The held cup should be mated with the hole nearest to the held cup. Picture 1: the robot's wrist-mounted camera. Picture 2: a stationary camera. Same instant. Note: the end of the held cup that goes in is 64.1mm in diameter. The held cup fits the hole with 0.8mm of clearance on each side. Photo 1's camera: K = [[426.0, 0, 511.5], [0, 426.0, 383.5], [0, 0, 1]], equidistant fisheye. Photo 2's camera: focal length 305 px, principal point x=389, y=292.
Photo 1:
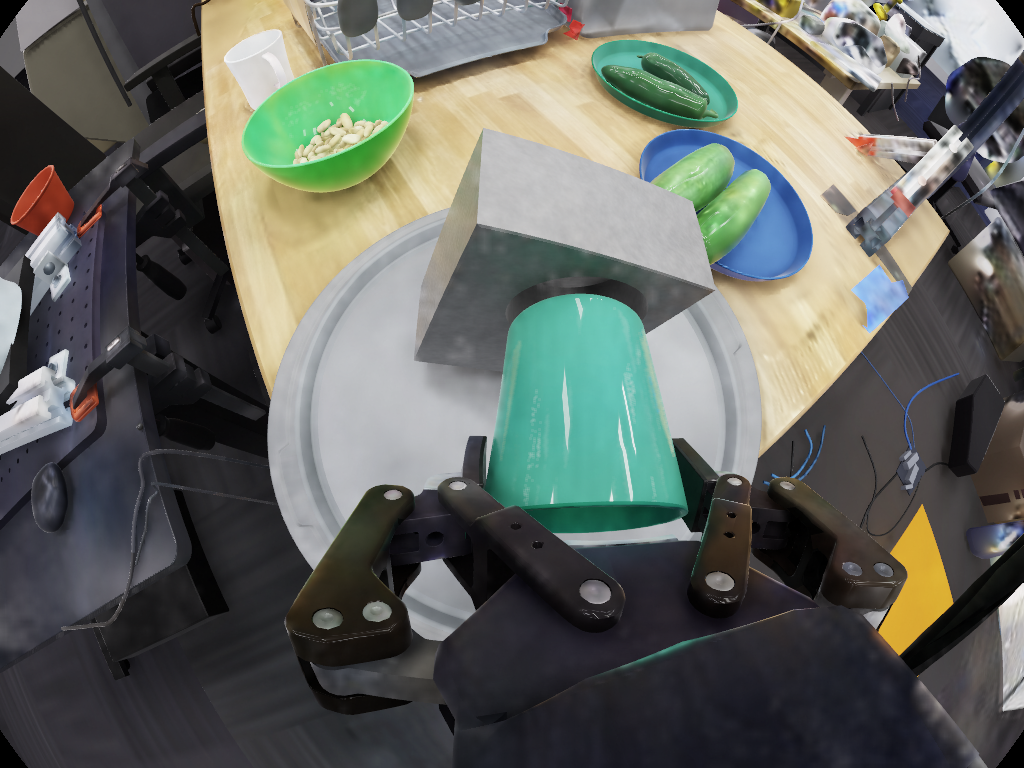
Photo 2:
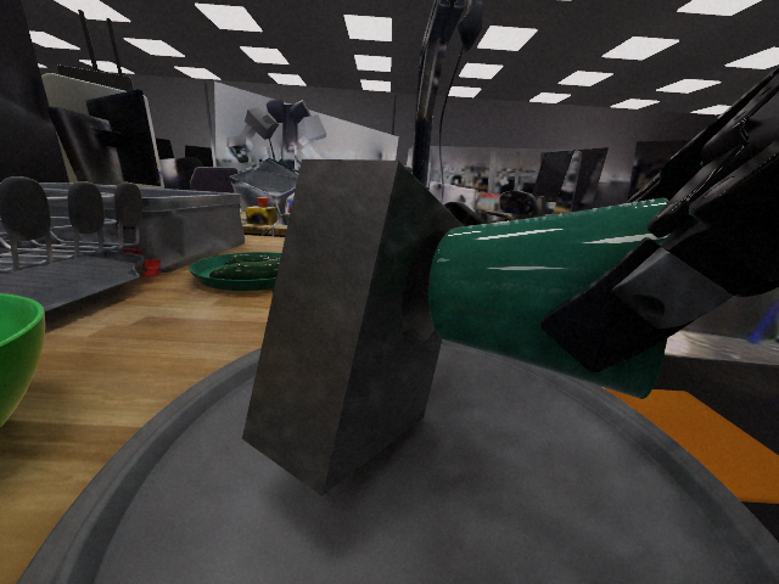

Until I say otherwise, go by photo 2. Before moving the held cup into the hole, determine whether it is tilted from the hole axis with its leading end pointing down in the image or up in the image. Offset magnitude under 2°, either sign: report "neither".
down
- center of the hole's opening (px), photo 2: x=430, y=290
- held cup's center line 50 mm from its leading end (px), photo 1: x=581, y=440
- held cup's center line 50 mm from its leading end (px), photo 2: x=555, y=292
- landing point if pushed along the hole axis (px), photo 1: x=575, y=306
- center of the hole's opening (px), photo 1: x=577, y=314
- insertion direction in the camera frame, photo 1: [0.00, -0.95, 0.30]
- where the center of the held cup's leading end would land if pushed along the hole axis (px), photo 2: x=430, y=278
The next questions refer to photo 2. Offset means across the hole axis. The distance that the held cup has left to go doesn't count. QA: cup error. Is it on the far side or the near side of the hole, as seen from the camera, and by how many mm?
Near side, 4.2 mm
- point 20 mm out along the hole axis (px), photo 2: x=464, y=298
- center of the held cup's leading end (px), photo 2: x=449, y=282
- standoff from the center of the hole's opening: 11.0 mm
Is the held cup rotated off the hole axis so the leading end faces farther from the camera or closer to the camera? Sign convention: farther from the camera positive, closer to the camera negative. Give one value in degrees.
4.1
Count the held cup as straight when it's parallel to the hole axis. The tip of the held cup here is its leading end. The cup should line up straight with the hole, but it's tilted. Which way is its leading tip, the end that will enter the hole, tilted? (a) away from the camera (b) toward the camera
a
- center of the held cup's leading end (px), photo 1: x=576, y=329
